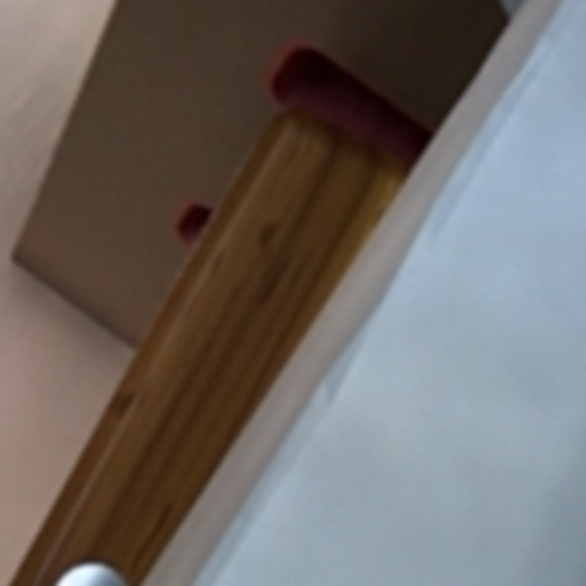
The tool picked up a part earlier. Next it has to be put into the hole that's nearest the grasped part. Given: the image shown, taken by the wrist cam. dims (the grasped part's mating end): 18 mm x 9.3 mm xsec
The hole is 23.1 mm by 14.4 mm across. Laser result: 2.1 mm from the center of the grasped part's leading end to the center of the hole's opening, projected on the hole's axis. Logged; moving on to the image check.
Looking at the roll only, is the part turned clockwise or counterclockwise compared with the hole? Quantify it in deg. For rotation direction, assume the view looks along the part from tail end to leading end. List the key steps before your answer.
Across its leading end, its midline runs from (291, 105) to (418, 173)
Matched to the hole, that would run from (293, 102) to (416, 176)
So it's rolled about 7° counterclockwise
Answer: Counterclockwise, 7 degrees

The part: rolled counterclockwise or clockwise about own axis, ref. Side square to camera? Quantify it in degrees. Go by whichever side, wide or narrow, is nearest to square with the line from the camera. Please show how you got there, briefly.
Across its leading end, its midline runs from (291, 105) to (418, 173)
Square to the camera, that would run from (292, 104) to (418, 174)
So it's rolled about 2° counterclockwise
Answer: Counterclockwise, 2 degrees

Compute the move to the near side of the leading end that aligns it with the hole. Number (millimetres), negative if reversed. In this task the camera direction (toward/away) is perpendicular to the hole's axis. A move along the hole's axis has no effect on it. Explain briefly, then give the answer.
Leading end at (354, 139), hole at (365, 128)
Gap along the axis ≈ 2.1 mm
Pushed straight in, it lands at (364, 125)
Its miss has a component of 1.5 px to the near side
Scale that way ≈ 4.76 px/mm
Offset = 1.5 / 4.76 = 0.3 mm
Answer: -0.3

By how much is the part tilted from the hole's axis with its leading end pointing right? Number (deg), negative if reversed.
-6

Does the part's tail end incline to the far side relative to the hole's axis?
Yes

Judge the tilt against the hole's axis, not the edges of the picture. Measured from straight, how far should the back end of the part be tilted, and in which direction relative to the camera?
7°, toward the camera

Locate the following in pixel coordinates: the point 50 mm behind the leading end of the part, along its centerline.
(121, 557)

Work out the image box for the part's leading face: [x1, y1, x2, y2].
[290, 98, 421, 179]

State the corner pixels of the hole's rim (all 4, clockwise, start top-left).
(299, 35), (477, 166), (427, 214), (262, 93)

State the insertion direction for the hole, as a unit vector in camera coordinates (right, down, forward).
[0.52, -0.70, 0.49]

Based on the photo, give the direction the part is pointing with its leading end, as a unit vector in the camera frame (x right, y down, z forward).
[0.46, -0.80, 0.38]

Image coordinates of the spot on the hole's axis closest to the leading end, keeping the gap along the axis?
(356, 142)
